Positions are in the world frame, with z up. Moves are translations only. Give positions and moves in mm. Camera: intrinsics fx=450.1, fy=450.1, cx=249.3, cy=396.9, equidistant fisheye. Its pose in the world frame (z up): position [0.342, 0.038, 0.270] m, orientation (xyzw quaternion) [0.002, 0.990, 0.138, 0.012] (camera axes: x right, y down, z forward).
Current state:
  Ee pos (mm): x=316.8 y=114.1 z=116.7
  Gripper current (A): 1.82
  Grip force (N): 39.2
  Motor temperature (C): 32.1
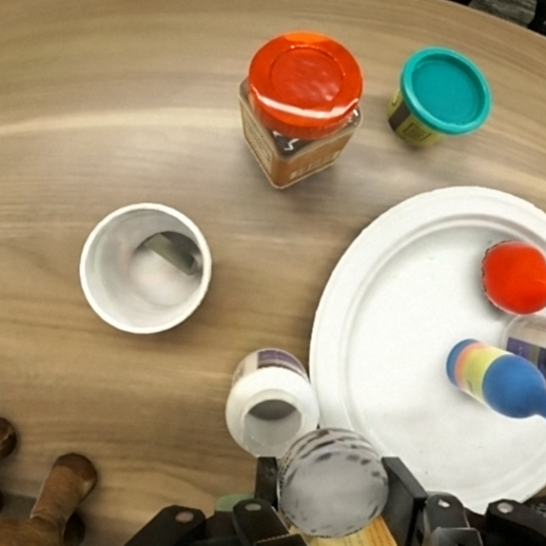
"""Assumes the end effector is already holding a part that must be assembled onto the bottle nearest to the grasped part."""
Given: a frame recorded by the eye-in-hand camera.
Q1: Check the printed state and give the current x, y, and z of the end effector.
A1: x=316.8 y=114.1 z=116.7
